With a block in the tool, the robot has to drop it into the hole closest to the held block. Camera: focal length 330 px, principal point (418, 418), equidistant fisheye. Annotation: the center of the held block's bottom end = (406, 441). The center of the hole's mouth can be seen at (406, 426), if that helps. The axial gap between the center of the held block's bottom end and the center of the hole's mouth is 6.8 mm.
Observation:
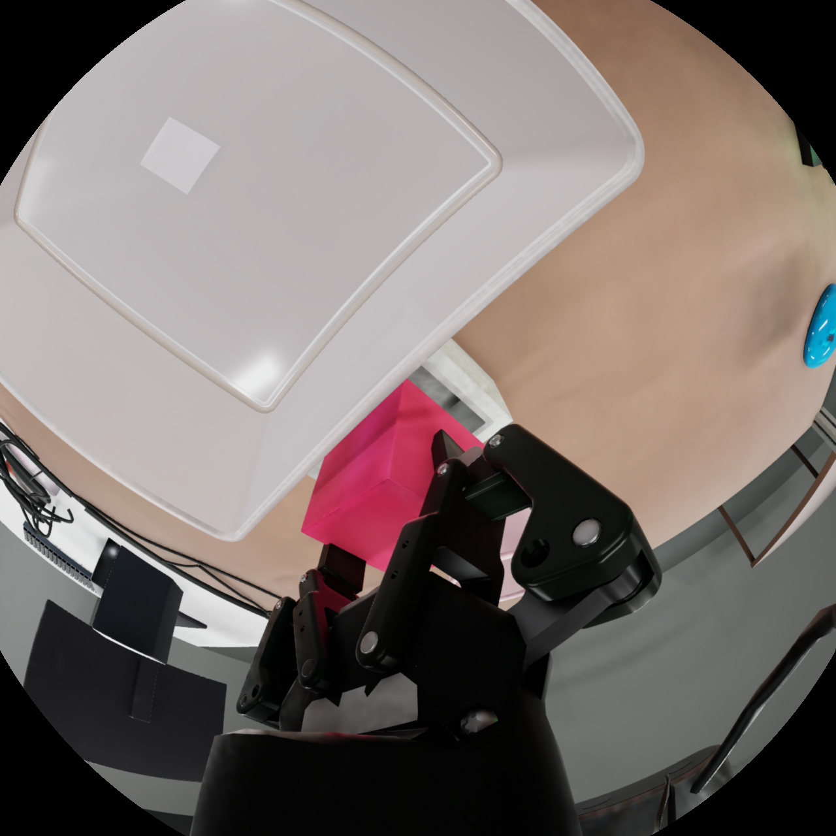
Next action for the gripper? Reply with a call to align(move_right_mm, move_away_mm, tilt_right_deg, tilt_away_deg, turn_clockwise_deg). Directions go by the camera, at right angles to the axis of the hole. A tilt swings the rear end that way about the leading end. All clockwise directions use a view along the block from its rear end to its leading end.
align(1.2, -5.2, 8, -2, 1)
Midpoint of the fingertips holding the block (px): (396, 487)
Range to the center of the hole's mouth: 18.4 cm
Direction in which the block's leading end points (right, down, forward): [0.05, -0.64, 0.76]
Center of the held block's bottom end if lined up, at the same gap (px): (407, 434)
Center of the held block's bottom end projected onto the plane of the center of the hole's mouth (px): (405, 433)
